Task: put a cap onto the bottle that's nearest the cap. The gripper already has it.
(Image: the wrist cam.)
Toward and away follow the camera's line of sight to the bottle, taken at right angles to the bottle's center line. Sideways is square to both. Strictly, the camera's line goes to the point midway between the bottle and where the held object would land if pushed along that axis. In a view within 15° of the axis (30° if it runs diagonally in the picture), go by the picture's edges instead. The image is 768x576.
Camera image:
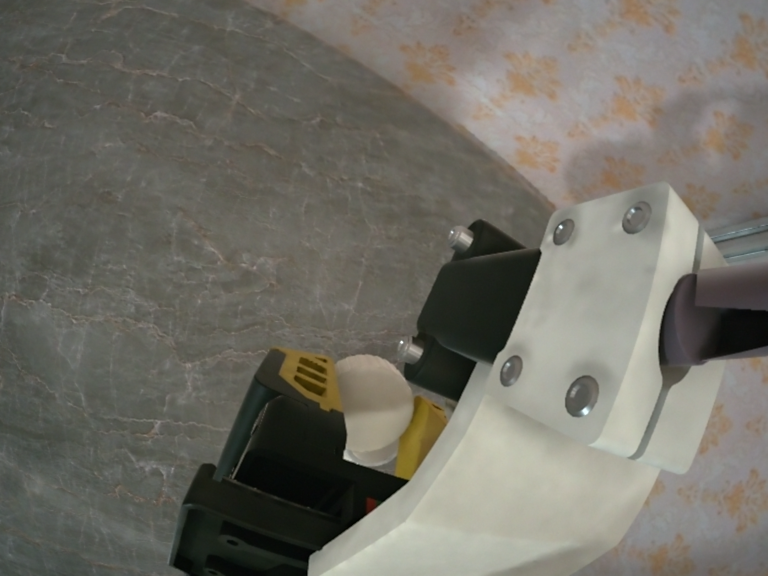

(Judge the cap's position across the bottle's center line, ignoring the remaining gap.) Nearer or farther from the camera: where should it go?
farther
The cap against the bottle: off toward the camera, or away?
toward the camera
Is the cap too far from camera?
No
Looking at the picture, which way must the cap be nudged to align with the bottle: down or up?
Down
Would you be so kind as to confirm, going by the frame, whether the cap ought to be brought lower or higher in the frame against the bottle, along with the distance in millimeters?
Lower, 12.9 mm
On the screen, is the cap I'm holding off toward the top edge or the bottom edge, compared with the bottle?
top
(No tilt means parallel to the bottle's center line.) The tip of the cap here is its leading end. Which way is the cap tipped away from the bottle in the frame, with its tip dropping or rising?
rising
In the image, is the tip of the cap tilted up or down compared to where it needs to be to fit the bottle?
up
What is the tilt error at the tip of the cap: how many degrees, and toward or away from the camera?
5° away from the camera
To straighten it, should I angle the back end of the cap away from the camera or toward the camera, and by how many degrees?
Away from the camera, 5 degrees
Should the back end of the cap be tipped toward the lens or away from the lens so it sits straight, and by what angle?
Away from the lens, 5°
